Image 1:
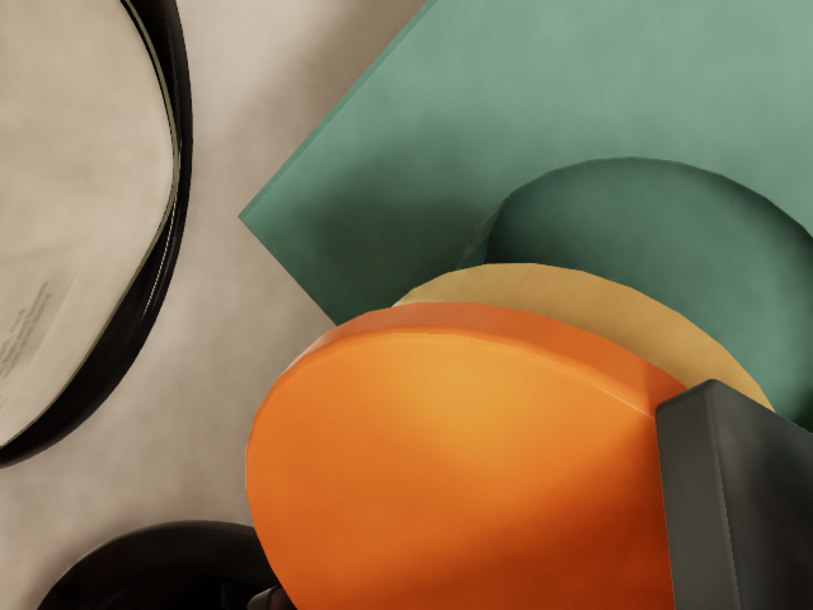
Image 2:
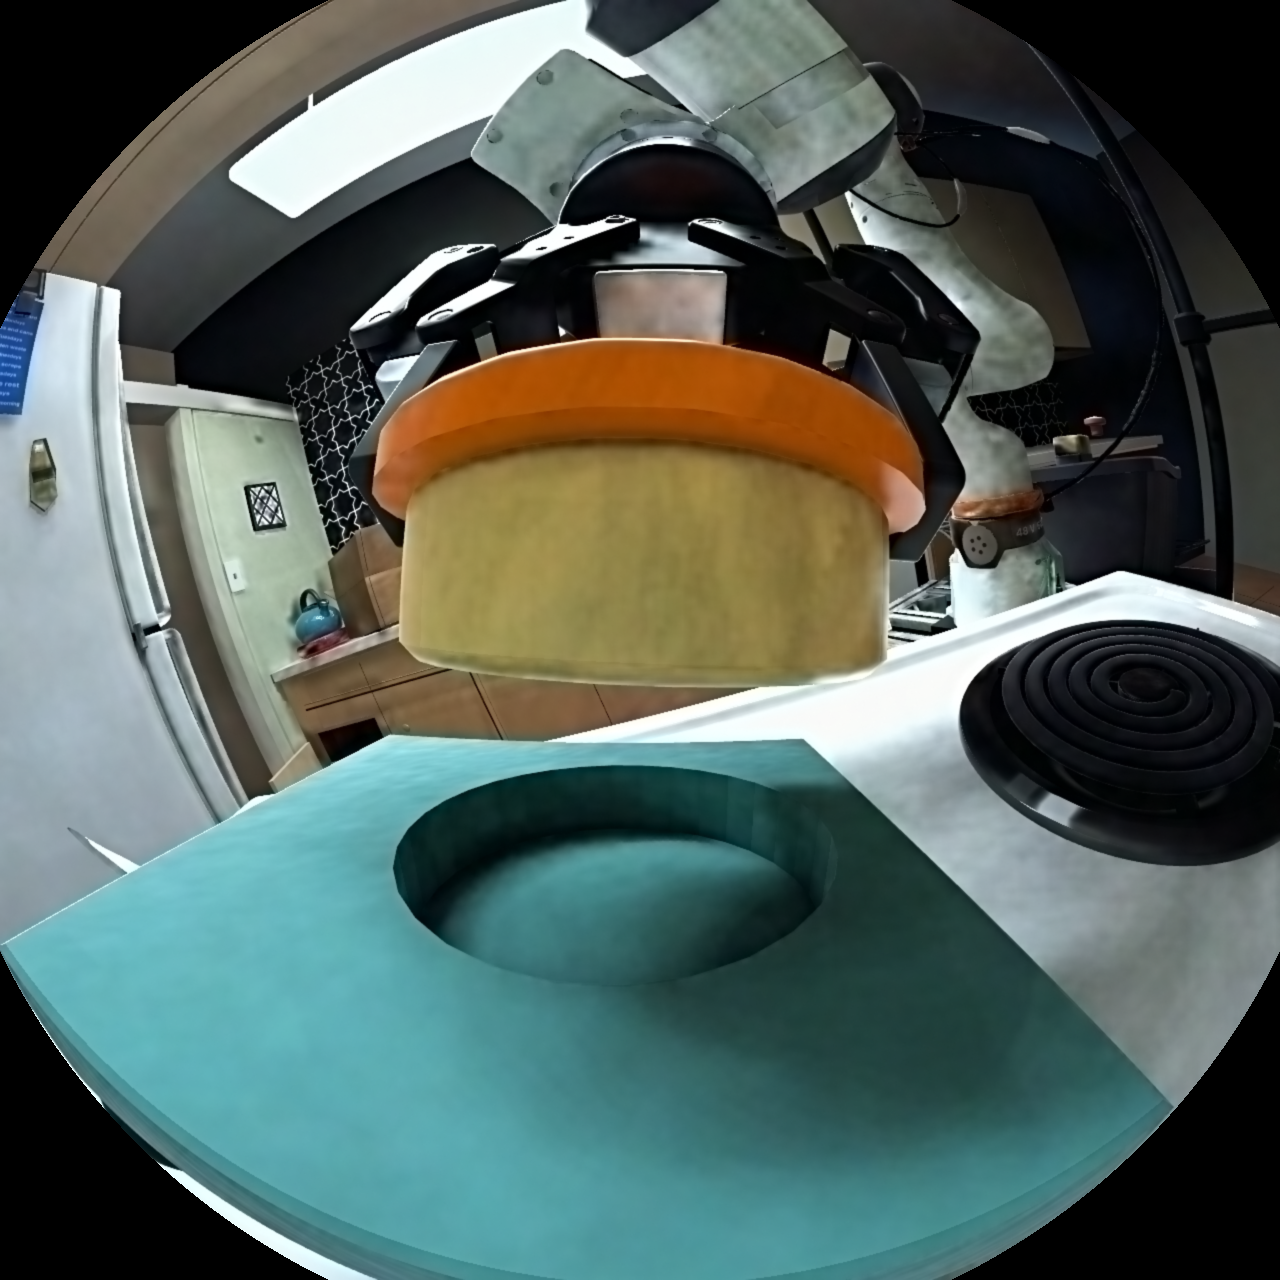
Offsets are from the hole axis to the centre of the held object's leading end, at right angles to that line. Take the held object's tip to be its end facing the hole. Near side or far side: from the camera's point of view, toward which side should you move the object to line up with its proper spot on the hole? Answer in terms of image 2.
Far side
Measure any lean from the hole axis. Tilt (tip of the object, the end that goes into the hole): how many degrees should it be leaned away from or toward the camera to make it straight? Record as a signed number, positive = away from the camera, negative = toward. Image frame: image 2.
2°
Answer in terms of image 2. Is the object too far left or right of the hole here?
right
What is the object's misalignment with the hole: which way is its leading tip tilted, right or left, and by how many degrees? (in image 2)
Left, 3 degrees
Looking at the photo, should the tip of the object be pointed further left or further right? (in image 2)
It should be pointed further right.
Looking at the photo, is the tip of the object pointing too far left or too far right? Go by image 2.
It's pointing too far left.
